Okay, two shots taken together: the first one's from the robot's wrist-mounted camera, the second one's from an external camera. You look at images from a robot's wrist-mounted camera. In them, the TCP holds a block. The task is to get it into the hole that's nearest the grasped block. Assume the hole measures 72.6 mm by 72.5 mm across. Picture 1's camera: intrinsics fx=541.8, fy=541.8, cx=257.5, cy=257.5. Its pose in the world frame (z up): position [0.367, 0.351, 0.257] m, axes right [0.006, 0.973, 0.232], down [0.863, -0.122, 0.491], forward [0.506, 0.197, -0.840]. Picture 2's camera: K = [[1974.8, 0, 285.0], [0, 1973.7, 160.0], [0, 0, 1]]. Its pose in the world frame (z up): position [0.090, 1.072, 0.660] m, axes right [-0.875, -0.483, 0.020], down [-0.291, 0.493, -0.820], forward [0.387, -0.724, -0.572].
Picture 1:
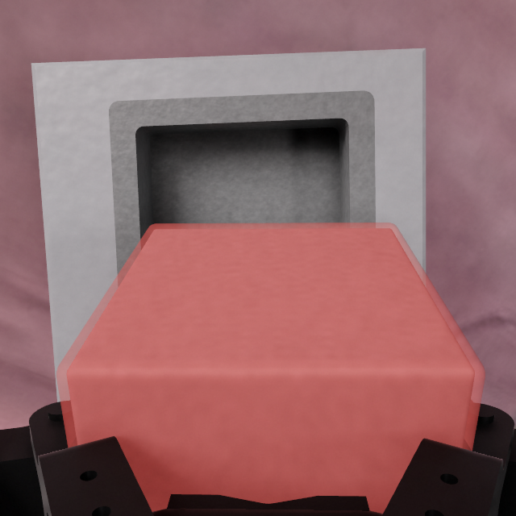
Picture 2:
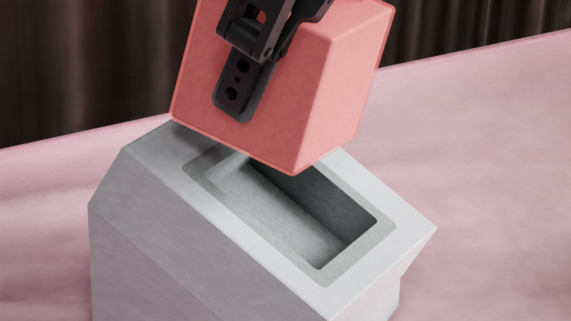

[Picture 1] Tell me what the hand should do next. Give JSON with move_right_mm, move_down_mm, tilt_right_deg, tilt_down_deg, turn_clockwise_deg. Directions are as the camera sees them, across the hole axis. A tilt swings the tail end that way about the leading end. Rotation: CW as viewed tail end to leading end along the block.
{"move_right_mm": -9.0, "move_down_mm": -29.1, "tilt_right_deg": 1, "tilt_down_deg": -17, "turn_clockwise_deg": -2}
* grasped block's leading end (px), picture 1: x=271, y=330
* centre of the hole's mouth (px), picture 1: x=244, y=229
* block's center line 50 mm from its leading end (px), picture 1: x=270, y=447
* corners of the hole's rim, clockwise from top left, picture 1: x=133, y=125, x=348, y=118, x=351, y=330, x=145, y=336
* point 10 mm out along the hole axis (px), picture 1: x=243, y=231
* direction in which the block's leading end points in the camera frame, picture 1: [0.03, -0.39, 0.92]
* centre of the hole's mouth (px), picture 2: x=293, y=197
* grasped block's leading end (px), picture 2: x=263, y=128
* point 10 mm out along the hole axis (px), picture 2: x=303, y=183
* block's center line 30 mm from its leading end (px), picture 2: x=279, y=72
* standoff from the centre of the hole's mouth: 24.3 mm
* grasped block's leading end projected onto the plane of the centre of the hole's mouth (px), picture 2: x=239, y=164
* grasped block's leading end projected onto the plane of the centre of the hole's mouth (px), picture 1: x=270, y=313
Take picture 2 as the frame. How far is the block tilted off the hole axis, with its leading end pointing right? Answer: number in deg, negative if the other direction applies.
16
